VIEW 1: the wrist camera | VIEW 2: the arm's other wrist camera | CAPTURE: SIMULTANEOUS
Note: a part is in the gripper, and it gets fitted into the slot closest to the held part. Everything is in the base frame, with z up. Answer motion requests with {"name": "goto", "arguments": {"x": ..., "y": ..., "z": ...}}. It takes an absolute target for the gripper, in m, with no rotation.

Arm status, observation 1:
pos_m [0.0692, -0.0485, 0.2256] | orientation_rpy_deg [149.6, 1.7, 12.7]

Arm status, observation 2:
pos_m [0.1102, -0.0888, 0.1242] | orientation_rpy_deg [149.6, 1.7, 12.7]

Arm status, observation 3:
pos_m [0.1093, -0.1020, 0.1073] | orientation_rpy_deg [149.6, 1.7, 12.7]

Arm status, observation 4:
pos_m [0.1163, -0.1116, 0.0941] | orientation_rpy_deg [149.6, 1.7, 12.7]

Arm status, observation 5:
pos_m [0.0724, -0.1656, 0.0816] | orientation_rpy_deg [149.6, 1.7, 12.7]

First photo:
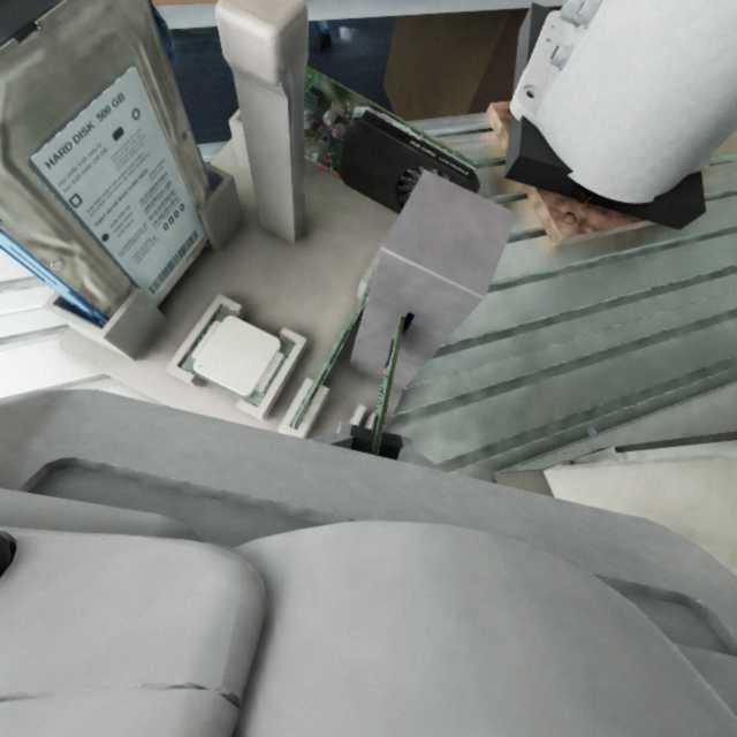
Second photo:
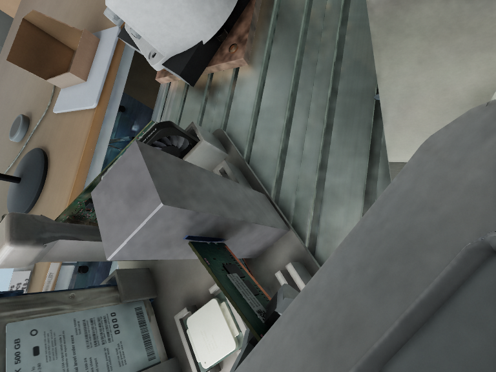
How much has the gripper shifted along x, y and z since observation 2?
[-0.0378, -0.0768, -0.0426]
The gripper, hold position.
{"name": "goto", "arguments": {"x": 0.0724, "y": -0.1656, "z": 0.0816}}
